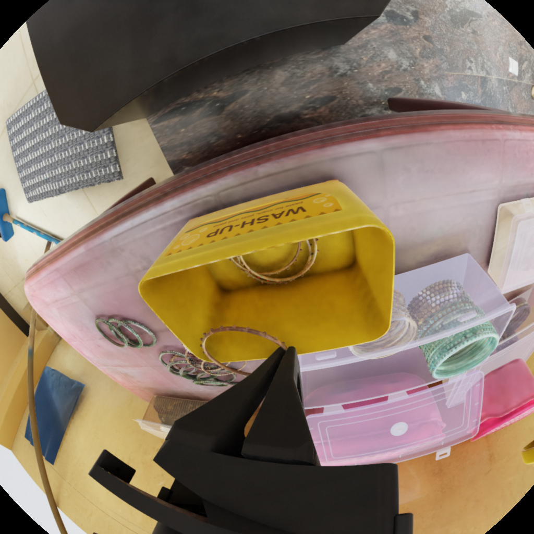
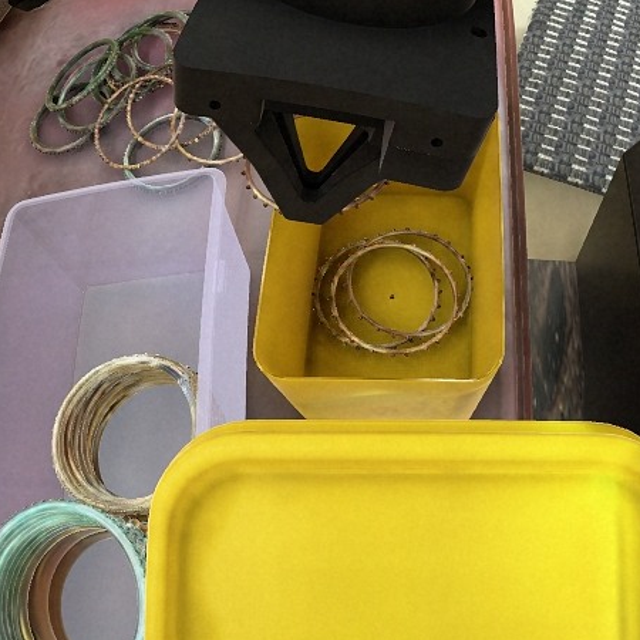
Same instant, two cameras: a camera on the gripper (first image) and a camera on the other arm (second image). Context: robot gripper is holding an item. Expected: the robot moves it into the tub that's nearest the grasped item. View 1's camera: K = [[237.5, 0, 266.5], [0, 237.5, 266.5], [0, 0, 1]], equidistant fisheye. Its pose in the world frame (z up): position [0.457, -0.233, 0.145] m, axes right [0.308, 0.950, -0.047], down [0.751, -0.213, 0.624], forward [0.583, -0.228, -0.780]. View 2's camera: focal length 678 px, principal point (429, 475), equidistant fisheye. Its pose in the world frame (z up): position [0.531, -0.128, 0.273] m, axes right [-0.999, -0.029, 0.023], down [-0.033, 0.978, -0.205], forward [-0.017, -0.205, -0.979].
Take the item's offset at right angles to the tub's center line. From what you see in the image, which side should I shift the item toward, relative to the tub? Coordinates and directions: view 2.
The right
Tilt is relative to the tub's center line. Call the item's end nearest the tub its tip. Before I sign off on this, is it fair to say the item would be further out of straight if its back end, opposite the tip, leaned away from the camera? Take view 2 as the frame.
Yes
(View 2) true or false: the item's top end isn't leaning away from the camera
false
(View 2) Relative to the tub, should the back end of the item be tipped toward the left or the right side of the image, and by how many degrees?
Toward the left side, 3 degrees
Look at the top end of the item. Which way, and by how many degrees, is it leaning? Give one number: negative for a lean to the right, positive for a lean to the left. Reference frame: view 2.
-3°
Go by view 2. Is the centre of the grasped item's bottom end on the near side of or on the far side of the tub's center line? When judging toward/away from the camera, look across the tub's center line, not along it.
far side
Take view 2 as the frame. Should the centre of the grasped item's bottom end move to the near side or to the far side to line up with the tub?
near side
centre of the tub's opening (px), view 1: (270, 316)
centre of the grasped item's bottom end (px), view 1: (246, 353)
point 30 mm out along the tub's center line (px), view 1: (267, 369)
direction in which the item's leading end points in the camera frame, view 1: [0.15, -0.61, 0.78]
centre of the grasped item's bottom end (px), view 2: (319, 160)
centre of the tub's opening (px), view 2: (385, 217)
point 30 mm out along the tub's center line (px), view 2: (382, 166)
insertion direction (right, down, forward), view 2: [-0.02, 0.20, 0.98]
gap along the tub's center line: 4.0 mm
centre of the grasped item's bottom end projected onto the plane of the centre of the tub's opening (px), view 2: (320, 167)
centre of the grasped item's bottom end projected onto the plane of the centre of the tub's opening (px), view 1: (247, 348)
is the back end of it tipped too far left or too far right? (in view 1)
left
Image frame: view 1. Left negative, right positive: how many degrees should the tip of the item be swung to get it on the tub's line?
-6°
